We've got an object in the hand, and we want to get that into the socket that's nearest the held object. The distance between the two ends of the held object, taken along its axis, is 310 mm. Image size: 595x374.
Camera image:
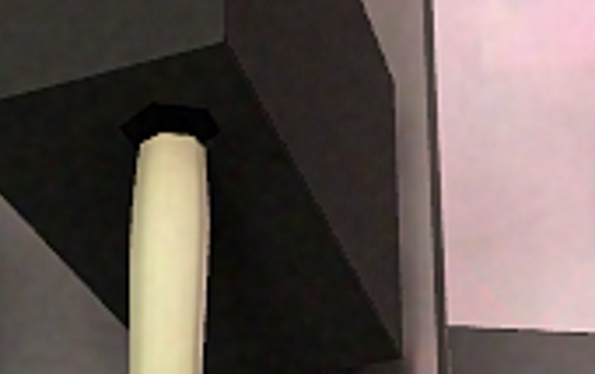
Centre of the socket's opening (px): [172, 132]
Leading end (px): [172, 134]
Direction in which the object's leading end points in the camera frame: [0.03, -0.99, 0.17]

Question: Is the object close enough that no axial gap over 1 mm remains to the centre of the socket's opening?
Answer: Yes
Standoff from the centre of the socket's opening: 0.2 mm
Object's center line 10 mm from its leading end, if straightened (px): [169, 228]
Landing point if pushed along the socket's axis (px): [173, 132]
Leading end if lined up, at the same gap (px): [172, 134]

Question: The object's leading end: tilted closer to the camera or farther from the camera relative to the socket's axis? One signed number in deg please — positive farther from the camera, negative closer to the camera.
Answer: -11

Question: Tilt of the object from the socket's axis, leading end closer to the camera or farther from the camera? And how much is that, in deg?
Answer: 11 deg closer
